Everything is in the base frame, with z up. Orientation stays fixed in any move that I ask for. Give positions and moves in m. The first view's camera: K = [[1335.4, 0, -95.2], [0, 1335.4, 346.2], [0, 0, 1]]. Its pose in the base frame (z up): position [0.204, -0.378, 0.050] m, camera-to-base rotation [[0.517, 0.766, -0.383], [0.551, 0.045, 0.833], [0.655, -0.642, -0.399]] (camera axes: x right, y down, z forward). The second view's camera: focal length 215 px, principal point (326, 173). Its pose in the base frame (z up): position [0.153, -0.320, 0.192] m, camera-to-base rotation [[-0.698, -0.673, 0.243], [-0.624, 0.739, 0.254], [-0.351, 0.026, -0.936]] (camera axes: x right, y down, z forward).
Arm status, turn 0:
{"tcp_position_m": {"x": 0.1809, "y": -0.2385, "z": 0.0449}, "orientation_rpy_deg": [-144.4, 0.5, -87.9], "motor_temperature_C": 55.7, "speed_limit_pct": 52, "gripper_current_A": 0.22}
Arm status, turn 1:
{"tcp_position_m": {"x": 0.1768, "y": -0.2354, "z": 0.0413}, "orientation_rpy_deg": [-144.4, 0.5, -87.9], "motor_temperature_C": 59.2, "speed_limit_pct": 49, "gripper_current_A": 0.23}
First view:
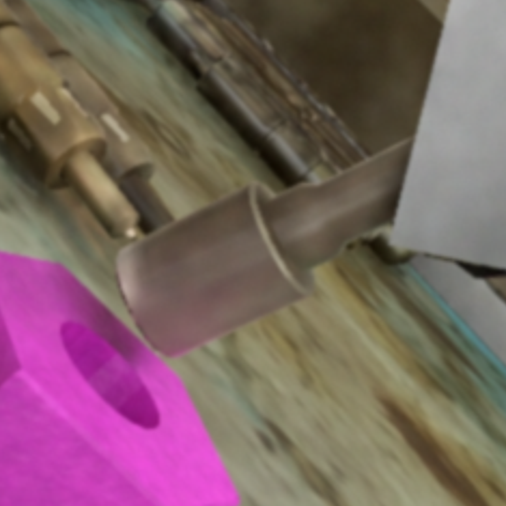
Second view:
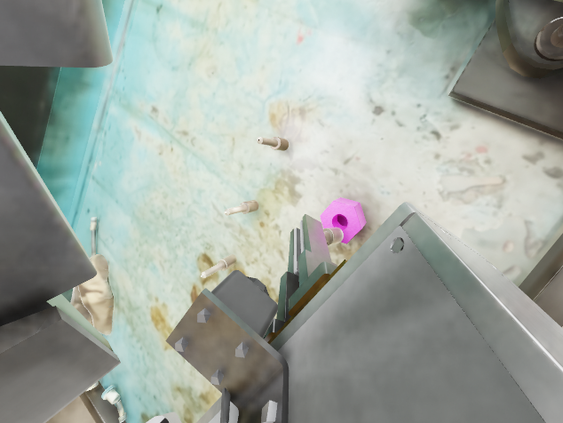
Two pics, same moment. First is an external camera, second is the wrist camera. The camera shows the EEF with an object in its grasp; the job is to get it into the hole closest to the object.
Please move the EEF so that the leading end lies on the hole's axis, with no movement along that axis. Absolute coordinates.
{"x": 0.1828, "y": -0.2437, "z": 0.0413}
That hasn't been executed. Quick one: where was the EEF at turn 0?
{"x": 0.1809, "y": -0.2385, "z": 0.0449}
